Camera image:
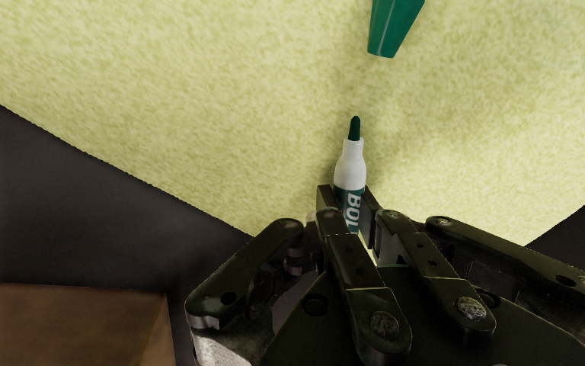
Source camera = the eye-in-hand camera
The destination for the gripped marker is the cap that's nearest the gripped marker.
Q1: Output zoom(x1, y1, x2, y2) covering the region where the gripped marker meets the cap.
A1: zoom(260, 30, 430, 200)
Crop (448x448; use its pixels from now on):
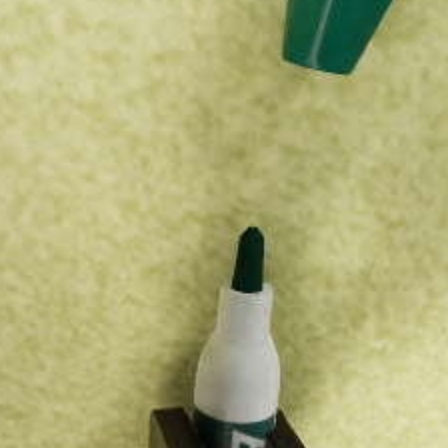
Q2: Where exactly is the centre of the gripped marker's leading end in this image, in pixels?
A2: [253, 227]
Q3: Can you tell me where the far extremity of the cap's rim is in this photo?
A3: [316, 64]
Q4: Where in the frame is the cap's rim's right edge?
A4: [347, 74]
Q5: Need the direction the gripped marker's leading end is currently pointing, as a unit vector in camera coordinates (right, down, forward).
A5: [0.00, -0.88, -0.47]
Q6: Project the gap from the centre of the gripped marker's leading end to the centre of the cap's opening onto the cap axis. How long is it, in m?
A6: 0.0285 m
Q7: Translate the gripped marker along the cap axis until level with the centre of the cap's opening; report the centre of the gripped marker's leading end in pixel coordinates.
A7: [303, 65]
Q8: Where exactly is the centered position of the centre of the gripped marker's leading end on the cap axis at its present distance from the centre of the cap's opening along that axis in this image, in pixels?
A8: [264, 226]
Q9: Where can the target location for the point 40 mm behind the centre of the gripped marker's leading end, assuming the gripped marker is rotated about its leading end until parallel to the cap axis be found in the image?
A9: [198, 404]
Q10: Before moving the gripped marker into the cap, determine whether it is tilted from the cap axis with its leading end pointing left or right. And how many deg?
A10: Left, 11°
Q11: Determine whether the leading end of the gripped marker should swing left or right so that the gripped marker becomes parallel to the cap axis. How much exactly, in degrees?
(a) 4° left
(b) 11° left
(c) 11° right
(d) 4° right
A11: c
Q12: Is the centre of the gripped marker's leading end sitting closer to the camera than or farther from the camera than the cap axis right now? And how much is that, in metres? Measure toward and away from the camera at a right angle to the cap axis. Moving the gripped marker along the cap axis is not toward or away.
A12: Unclear from this view: probably between 0.0070 m closer and 0.0100 m farther. A closer look or another angle would help.
